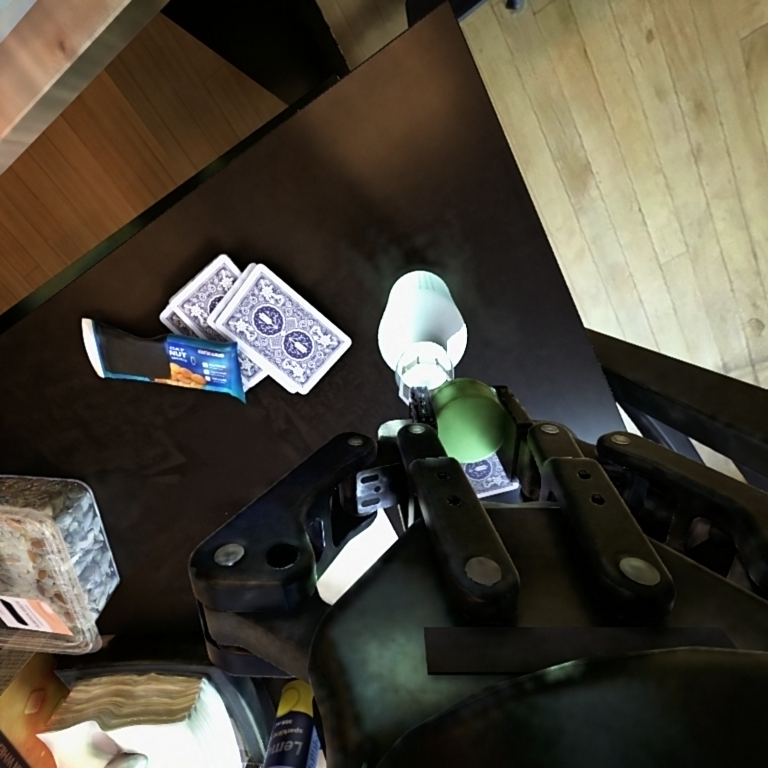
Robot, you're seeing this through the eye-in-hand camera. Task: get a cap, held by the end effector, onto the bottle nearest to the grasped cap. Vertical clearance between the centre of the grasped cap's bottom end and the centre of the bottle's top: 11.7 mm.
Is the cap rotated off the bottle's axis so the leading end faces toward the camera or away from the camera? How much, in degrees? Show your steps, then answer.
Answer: Leading end at (461, 411)
10 mm back along its center line: (466, 423)
If it were straight, that would be at (464, 424)
The difference has a component of 0.7 px toward the camera
At about 2.42 px/mm, that's 0.7 / 2.42 = 0.3 mm
Its rear end leans asin(0.3 / 10) = 2° that way, so its leading end points away from the camera
Answer: 2° away
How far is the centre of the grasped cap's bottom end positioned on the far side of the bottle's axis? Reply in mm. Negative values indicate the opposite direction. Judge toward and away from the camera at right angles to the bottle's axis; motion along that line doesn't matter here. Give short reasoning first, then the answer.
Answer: Leading end at (461, 411), bottle at (425, 388)
Gap along the axis ≈ 11.7 mm
Pushed straight on, it lands at (458, 397)
Its miss has a component of 14.3 px away from the camera
Scale that way ≈ 2.22 px/mm
Offset = 14.3 / 2.22 = 6.4 mm
Answer: 6.4
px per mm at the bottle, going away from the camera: 2.2
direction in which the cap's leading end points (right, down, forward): [0.00, -0.37, 0.93]
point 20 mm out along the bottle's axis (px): (426, 411)
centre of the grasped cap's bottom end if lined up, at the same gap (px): (426, 400)
